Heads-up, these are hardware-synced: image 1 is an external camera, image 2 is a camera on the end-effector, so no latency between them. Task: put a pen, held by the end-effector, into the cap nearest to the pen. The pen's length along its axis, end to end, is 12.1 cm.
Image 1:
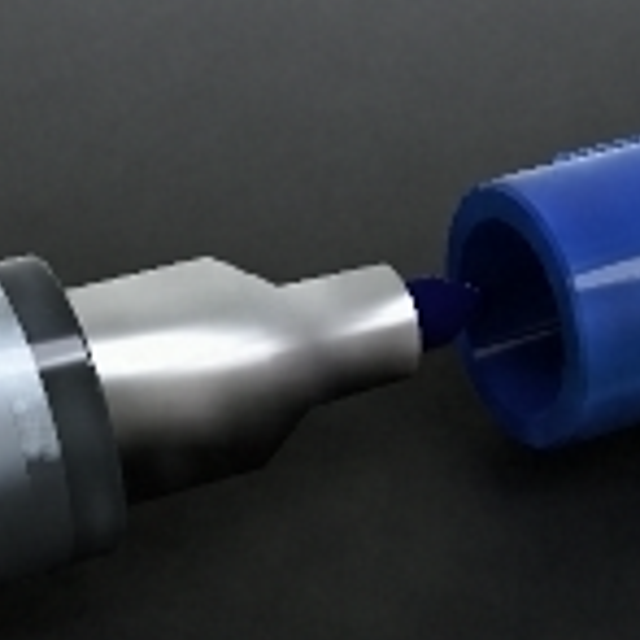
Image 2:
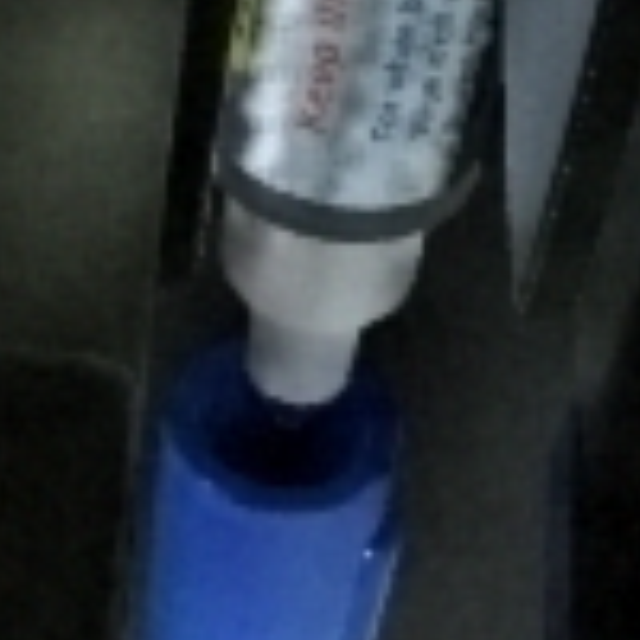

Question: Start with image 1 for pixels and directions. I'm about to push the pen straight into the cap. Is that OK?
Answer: Yes. It's lined up and straight, so slide it straight in.
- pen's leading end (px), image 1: (481, 298)
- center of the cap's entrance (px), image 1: (509, 320)
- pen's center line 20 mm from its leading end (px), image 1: (189, 375)
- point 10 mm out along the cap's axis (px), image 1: (371, 359)
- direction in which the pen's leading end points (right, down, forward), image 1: [0.90, -0.29, 0.32]
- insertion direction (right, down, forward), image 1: [0.90, -0.30, 0.32]
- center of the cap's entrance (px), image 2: (283, 418)
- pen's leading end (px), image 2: (287, 421)
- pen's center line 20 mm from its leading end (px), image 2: (322, 228)
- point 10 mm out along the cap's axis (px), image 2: (298, 327)
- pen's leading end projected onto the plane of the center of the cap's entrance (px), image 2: (284, 438)
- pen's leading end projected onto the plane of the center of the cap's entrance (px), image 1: (509, 291)
